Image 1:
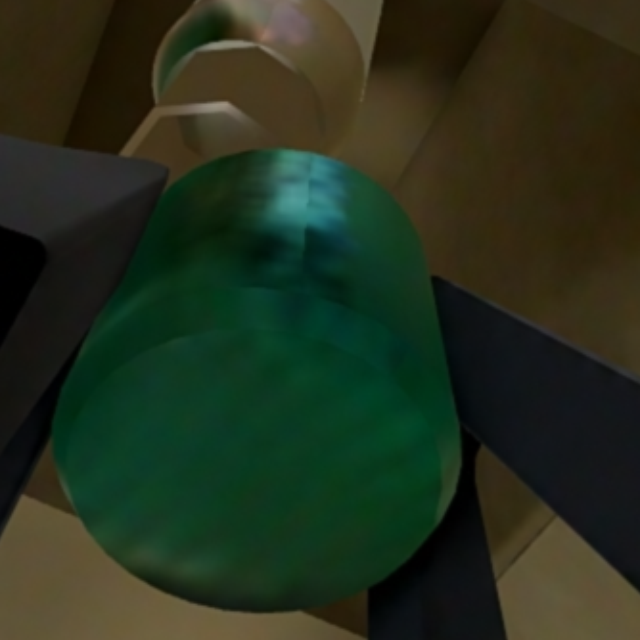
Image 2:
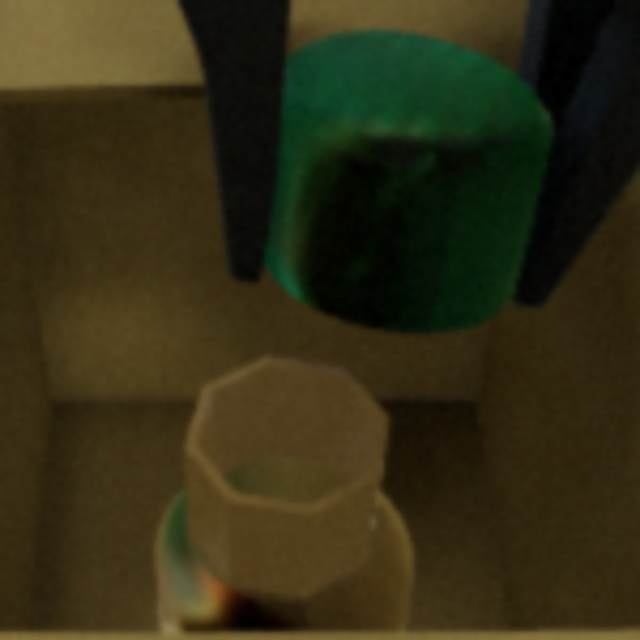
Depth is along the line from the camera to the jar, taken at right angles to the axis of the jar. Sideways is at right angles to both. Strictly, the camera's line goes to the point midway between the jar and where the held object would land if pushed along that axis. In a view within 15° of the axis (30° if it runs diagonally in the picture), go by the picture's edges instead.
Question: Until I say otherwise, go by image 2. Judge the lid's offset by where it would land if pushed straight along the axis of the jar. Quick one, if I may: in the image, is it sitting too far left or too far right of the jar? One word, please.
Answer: right
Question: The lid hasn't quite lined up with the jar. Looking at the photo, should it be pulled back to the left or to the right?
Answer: It should be pulled back to the left.
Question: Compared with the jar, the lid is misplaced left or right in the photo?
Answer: Right
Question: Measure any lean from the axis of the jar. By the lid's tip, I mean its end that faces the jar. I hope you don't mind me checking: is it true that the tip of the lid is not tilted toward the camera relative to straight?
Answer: No
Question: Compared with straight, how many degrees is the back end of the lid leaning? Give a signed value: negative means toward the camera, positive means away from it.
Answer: +7°
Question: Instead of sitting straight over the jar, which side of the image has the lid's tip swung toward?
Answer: Left
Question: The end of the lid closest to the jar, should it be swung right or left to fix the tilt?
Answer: It should be swung right.
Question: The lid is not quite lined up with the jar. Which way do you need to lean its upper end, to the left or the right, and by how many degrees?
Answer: To the left, 4°
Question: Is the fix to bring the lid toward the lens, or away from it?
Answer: Toward the lens, 10.7 mm.
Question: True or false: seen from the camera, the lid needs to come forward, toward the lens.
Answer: True
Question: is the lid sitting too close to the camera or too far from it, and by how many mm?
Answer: too far from the camera, 10.7 mm
